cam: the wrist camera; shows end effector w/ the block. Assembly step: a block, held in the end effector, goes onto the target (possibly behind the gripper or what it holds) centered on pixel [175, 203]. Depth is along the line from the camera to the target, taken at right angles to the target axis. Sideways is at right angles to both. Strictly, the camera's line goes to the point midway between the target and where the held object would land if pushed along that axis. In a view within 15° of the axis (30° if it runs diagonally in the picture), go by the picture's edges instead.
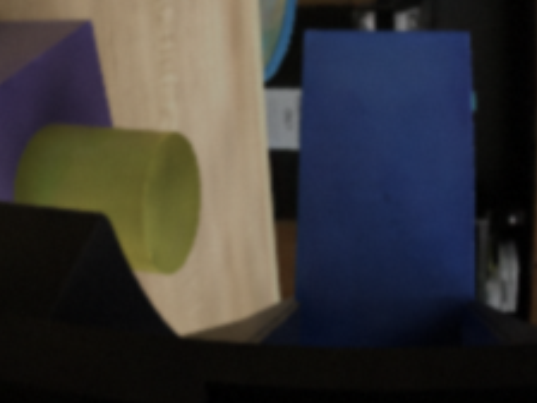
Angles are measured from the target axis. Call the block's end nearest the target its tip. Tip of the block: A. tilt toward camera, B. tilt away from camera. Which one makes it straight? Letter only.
B

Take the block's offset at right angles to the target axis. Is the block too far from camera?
Yes

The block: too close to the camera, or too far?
Too far

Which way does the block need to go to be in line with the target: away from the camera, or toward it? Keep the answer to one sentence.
It needs to go toward the camera.
